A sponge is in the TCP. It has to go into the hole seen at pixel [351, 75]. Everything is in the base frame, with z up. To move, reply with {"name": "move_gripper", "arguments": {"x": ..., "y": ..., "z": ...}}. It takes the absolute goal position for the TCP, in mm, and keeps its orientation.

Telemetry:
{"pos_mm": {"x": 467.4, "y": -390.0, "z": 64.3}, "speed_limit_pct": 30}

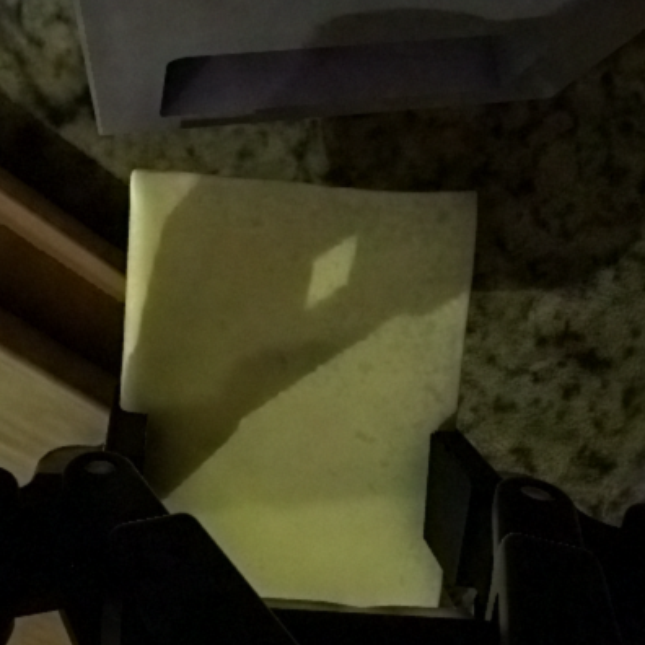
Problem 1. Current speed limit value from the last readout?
30%
